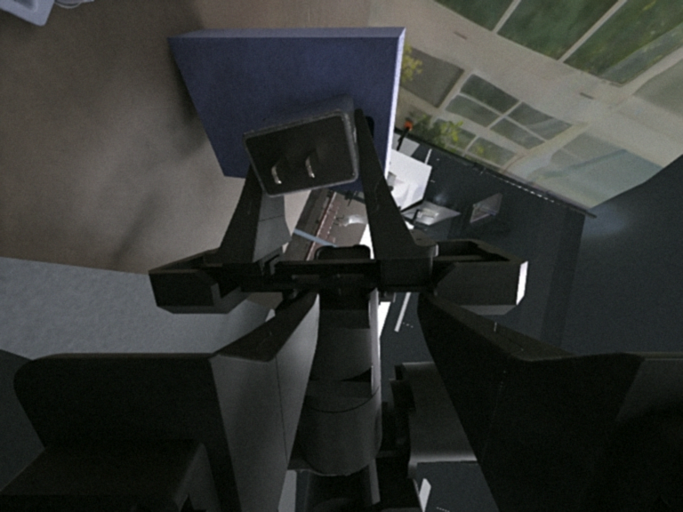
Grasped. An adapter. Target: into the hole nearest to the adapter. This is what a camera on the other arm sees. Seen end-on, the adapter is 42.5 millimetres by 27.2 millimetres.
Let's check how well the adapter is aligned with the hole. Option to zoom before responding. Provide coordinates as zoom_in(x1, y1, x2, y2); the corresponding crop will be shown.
zoom_in(220, 0, 450, 230)
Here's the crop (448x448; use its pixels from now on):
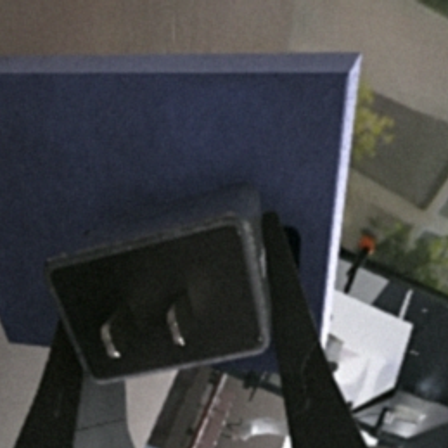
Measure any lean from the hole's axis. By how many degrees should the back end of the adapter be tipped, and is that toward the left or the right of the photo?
10°, toward the left.
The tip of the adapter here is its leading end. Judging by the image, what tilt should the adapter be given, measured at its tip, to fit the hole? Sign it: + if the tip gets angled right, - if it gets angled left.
10°
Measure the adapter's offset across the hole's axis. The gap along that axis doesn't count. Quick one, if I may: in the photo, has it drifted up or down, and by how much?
Up, 8.1 mm
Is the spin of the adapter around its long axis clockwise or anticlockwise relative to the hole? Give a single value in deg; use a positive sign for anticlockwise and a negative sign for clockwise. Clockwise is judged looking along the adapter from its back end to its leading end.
13
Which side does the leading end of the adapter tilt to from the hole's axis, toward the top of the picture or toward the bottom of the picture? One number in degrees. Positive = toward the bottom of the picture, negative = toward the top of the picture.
10
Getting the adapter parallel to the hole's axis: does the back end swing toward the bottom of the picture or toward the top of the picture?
down
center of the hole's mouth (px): (228,272)
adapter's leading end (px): (193,251)
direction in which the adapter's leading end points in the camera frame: [0.07, -0.62, 0.78]
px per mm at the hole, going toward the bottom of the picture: 3.3
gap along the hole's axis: 7.4 mm
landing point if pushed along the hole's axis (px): (200,242)
